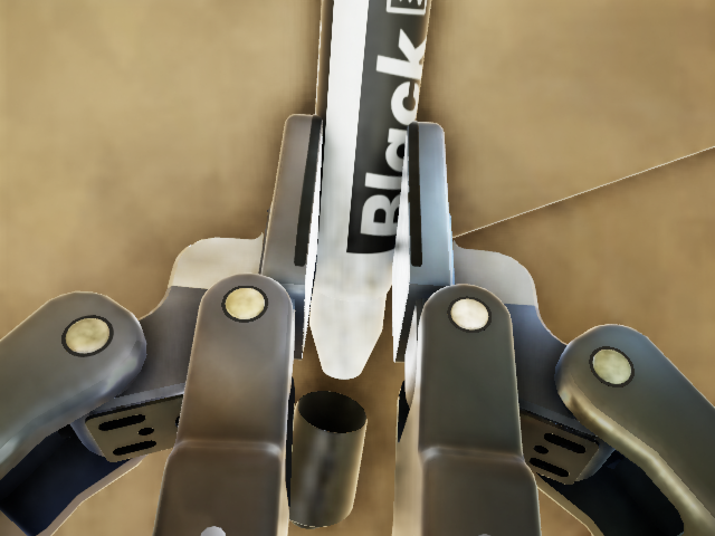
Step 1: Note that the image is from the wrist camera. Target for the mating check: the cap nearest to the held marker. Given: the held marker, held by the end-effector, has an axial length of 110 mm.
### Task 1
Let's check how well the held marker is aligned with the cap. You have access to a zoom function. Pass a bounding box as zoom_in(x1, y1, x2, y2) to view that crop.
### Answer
zoom_in(160, 90, 510, 440)
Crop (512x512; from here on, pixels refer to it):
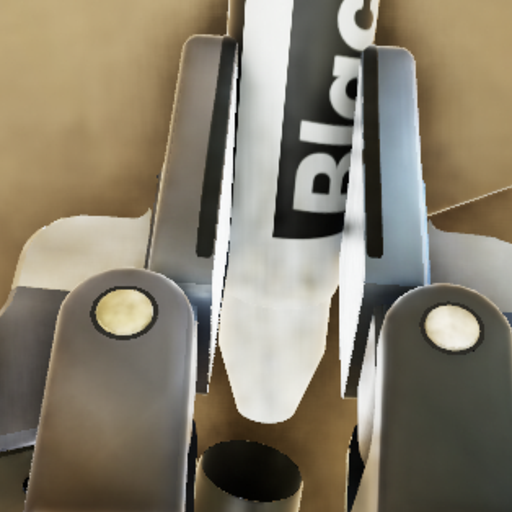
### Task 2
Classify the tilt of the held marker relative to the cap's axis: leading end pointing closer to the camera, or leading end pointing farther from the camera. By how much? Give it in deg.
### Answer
farther, 1.2°
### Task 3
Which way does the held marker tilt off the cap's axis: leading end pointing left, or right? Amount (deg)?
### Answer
right, 7.4°
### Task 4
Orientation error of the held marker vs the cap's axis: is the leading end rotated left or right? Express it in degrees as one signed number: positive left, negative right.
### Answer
-7.4
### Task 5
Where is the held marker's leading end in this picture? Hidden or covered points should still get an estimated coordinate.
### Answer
[265, 407]
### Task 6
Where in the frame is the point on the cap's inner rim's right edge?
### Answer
[300, 483]
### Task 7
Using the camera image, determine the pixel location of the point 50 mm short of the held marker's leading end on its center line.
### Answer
[299, 46]
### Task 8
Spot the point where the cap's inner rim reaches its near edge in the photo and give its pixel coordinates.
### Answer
[243, 500]
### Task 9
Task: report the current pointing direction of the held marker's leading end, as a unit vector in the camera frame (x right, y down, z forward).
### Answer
[-0.09, 0.92, 0.38]
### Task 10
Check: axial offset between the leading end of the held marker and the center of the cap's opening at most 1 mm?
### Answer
no
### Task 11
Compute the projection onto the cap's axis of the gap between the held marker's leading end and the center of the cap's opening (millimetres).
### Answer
10.9 mm
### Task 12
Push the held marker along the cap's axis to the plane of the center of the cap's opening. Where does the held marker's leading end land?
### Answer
[249, 472]
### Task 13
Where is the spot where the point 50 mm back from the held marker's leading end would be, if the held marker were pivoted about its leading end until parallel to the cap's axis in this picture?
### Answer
[352, 54]
